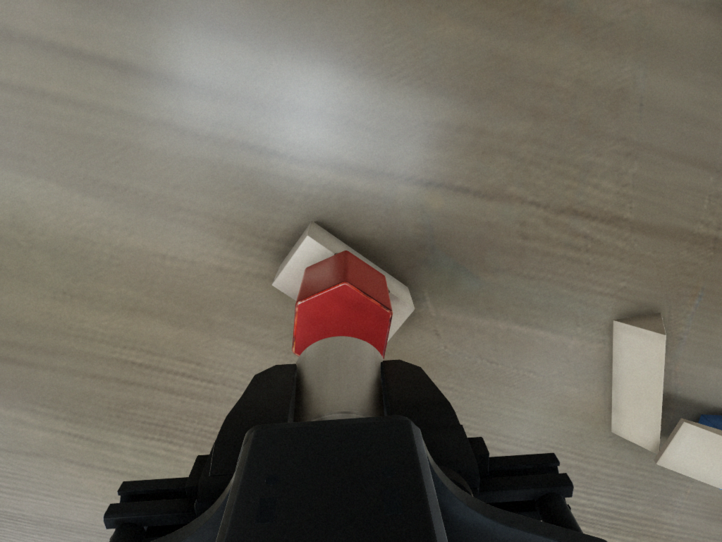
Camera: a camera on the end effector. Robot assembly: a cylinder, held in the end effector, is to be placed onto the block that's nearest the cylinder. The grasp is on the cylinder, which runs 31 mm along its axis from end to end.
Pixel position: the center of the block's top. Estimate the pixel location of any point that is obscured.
(341, 332)

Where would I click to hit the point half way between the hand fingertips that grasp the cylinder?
(341, 393)

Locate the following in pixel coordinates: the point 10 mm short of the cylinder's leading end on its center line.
(340, 393)

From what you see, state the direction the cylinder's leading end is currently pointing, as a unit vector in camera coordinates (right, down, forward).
[-0.05, -0.52, 0.85]

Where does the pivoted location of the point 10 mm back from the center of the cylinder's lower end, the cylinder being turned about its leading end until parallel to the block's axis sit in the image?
(339, 387)

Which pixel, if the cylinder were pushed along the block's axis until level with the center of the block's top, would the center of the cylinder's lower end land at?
(341, 326)

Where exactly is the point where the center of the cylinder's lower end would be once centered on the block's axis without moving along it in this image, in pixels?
(340, 378)

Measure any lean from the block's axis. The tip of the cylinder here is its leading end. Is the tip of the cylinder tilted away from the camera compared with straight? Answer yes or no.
no

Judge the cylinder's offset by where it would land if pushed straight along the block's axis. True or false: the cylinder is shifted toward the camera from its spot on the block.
True

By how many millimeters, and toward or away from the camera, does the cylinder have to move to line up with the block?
2.9 mm away from the camera.

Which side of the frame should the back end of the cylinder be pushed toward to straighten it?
Left

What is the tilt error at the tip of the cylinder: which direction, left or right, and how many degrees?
Left, 2°
